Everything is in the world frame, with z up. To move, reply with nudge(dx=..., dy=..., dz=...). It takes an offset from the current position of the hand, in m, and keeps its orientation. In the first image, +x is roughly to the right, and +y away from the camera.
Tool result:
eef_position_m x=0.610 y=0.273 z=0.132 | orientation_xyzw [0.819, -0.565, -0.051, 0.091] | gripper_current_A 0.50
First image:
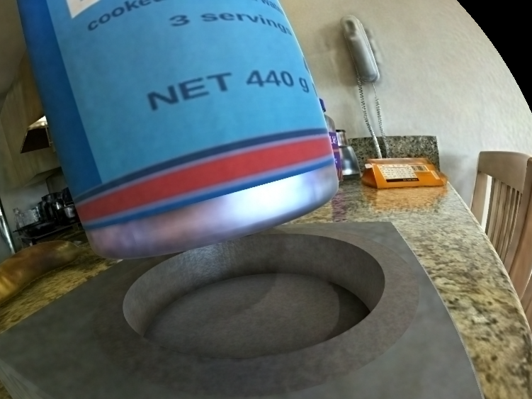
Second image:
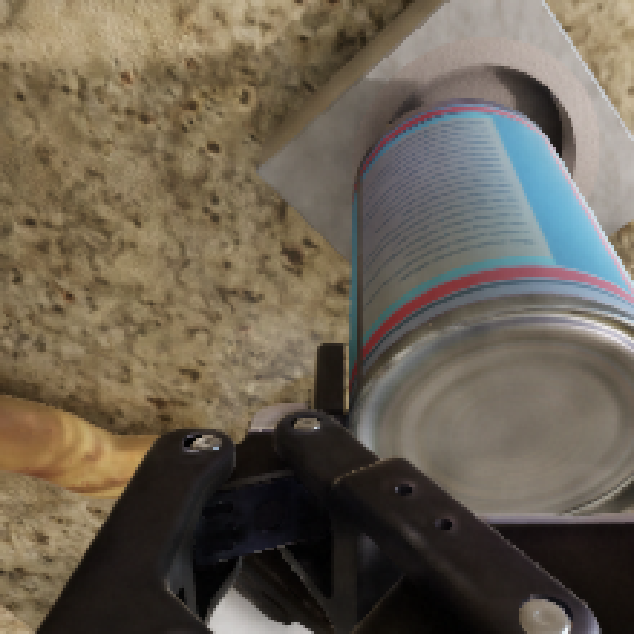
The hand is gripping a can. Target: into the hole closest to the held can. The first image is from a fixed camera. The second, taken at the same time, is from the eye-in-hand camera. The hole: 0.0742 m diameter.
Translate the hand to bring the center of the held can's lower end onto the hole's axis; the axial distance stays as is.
nudge(dx=0.007, dy=-0.008, dz=0.000)
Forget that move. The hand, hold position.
nudge(dx=0.000, dy=0.000, dz=0.000)
